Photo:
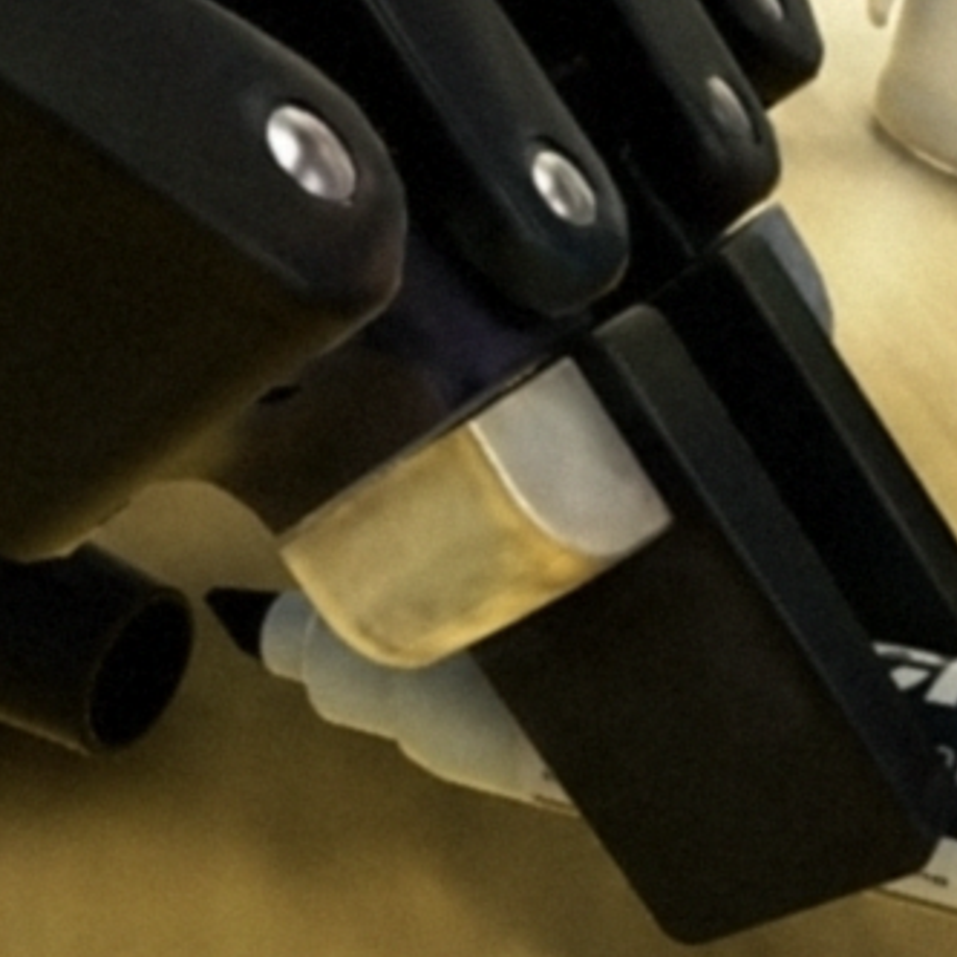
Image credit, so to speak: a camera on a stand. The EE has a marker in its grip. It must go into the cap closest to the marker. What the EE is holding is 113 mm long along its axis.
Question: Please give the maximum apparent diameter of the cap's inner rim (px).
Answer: 158
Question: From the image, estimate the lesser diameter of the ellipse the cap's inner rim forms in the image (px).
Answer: 76
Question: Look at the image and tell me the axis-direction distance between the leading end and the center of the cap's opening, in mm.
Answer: 4.6
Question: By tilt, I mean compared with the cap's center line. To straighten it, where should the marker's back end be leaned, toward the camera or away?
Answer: It should be leaned away from the camera.
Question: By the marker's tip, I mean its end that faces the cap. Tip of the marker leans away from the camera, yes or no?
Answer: Yes
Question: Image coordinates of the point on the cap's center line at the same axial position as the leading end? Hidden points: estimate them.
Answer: (186, 694)
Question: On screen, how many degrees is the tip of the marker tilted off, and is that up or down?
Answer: 9.4°, down
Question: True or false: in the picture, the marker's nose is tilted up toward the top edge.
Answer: False
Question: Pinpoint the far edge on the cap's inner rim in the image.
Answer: (175, 686)
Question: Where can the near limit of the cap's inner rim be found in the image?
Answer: (103, 658)
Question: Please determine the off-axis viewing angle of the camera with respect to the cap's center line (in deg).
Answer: 61.9
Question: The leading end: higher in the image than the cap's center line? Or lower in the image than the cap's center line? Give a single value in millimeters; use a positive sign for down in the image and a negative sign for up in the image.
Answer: -7.4
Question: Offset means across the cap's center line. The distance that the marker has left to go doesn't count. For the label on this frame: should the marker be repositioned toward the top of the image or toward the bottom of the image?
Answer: Bottom
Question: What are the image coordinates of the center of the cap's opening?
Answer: (140, 673)
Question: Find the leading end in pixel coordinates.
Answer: (212, 606)
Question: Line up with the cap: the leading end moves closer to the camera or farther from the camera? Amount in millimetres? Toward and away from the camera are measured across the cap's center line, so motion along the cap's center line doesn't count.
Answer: 2.8 mm farther
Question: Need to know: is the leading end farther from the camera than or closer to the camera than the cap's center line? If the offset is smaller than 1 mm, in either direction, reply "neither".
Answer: Closer
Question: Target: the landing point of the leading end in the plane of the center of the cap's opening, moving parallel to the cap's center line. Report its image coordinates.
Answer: (165, 585)
